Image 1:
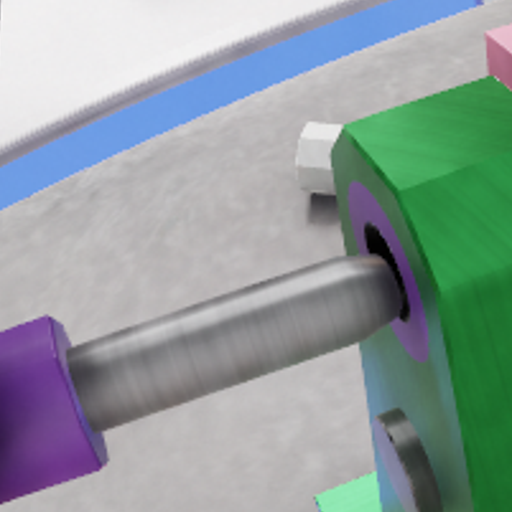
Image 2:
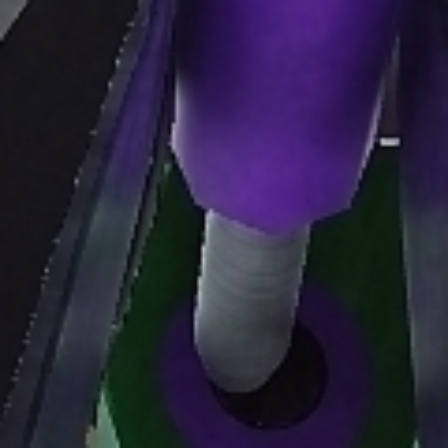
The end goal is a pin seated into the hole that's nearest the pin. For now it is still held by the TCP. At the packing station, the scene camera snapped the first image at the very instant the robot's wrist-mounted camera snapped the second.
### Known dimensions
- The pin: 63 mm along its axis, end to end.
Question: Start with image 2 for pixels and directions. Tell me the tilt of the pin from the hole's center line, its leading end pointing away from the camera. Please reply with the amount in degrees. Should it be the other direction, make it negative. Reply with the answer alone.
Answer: 4

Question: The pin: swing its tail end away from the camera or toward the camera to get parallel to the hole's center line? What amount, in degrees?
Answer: away, 4°

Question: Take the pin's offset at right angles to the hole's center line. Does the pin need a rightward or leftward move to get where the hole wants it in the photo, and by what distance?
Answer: Rightward, 3 mm

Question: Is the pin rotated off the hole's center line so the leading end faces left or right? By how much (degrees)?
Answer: 0°
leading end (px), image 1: (389, 285)
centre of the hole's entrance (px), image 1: (387, 271)
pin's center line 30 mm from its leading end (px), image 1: (70, 395)
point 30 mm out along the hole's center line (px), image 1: (86, 396)
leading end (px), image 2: (238, 358)
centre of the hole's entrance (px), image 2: (267, 369)
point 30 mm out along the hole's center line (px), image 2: (308, 122)
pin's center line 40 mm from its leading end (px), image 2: (285, 42)
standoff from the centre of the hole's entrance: 1 mm
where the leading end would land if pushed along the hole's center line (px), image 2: (237, 364)
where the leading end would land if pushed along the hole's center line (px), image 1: (398, 281)

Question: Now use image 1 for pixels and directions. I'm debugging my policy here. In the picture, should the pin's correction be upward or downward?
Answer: Upward
